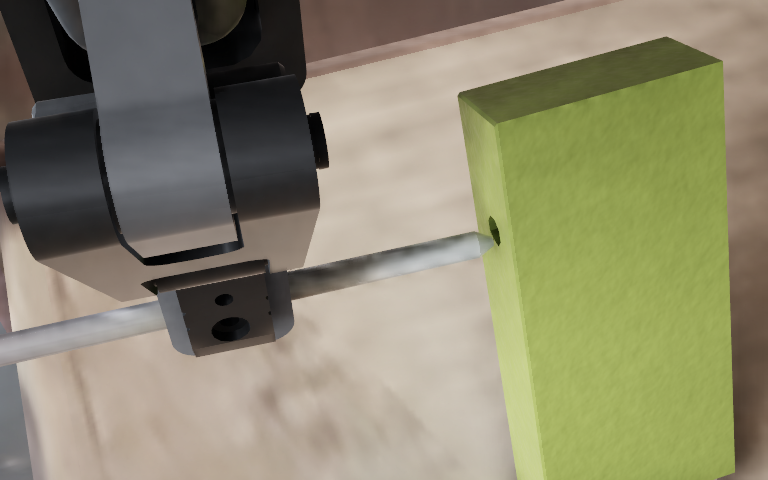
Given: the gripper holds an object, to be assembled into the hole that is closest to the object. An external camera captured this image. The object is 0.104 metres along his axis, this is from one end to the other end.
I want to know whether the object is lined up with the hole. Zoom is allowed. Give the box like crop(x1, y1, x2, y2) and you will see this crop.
crop(350, 150, 570, 370)
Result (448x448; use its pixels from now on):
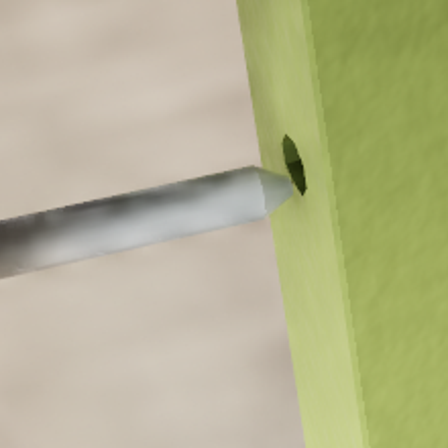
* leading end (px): [290, 185]
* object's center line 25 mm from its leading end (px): [30, 243]
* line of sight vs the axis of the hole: 75°
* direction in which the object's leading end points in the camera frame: [0.97, -0.21, 0.10]
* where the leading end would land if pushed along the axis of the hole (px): [302, 181]
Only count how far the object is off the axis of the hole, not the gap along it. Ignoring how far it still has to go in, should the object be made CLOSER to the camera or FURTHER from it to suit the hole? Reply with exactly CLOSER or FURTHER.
FURTHER
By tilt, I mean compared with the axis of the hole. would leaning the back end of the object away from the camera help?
no
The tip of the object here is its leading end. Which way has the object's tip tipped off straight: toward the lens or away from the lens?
Toward the lens, by 3°.
